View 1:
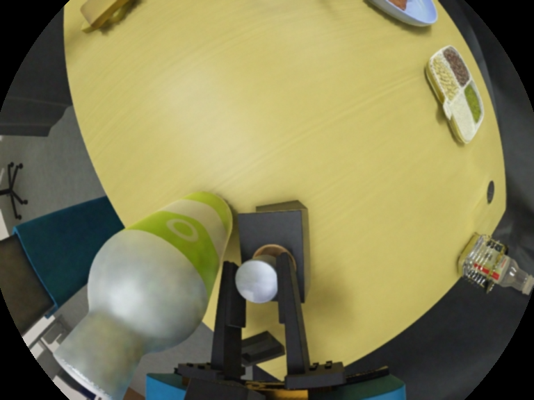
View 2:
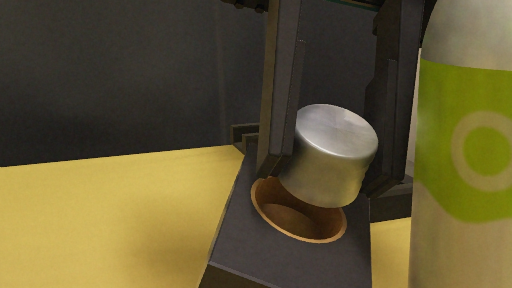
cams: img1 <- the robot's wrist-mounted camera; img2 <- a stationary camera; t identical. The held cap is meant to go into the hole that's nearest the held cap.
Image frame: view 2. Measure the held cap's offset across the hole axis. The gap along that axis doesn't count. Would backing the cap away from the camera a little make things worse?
Yes
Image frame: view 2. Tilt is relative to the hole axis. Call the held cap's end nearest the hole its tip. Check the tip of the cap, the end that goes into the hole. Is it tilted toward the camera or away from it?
Away from it
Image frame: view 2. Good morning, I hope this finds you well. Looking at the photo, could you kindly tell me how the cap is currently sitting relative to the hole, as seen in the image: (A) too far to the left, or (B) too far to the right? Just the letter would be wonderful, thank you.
B
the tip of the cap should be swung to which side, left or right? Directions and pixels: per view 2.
left
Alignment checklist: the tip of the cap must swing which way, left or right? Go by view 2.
left
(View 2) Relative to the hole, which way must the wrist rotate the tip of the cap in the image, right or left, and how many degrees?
Left, 4.3 degrees
